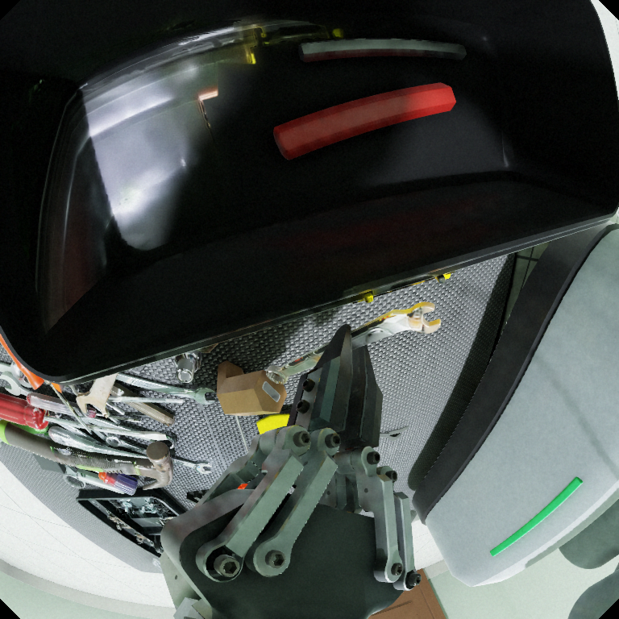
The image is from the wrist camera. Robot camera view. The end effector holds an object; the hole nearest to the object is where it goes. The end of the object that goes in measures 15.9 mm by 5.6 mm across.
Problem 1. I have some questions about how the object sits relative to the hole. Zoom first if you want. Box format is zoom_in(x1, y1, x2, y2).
zoom_in(250, 310, 360, 420)
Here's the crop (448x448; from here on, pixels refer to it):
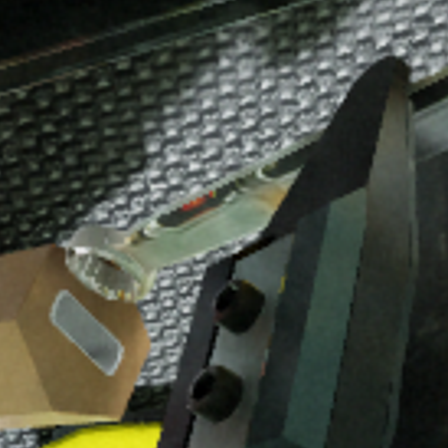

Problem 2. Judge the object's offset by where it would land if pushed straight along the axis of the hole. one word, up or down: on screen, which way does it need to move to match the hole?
down

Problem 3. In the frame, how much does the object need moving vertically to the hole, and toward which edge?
10.3 mm, toward the bottom edge

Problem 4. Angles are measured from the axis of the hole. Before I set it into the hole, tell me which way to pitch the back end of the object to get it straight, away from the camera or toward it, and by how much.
Away from the camera by 13°

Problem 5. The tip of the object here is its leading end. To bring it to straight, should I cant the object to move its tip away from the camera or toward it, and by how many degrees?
Tip toward the camera, 13°

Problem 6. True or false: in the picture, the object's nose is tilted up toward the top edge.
False

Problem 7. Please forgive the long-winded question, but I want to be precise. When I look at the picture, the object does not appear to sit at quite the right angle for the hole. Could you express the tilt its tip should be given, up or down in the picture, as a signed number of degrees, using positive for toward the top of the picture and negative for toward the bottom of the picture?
+5°
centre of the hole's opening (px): (87, 333)
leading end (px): (87, 273)
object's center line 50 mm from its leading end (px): (266, 201)
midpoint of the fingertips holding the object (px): (412, 78)
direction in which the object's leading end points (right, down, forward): [-0.61, 0.38, 0.70]
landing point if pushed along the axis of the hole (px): (76, 275)
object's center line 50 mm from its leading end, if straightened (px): (323, 220)
